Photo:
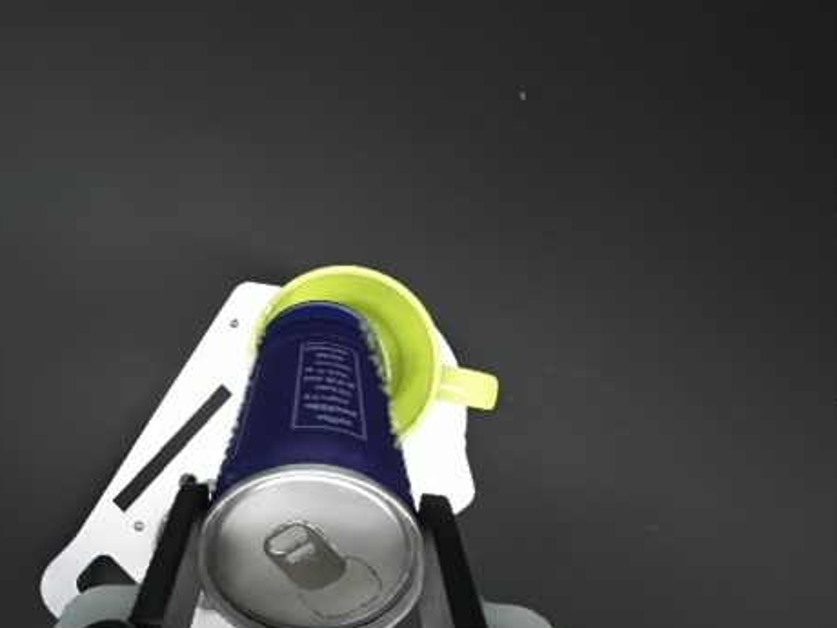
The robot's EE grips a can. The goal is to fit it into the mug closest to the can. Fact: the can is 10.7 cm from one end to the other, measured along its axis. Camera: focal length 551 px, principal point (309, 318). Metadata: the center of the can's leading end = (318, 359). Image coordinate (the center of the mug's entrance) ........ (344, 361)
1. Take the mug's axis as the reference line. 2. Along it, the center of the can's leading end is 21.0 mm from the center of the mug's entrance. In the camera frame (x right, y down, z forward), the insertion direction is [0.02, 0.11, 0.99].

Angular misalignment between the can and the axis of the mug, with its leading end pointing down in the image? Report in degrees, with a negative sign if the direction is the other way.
-27
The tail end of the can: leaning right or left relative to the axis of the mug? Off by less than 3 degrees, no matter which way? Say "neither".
neither
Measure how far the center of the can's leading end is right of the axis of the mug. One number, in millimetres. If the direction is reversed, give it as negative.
-11.0
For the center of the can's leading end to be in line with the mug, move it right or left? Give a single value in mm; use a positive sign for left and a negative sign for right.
-11.0
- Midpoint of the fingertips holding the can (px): (312, 512)
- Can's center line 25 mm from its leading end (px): (317, 389)
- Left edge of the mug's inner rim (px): (253, 361)
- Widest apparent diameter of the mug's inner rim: 182 px
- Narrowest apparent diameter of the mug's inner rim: 179 px
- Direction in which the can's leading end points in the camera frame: [0.03, -0.36, 0.93]
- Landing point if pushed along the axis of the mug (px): (318, 360)
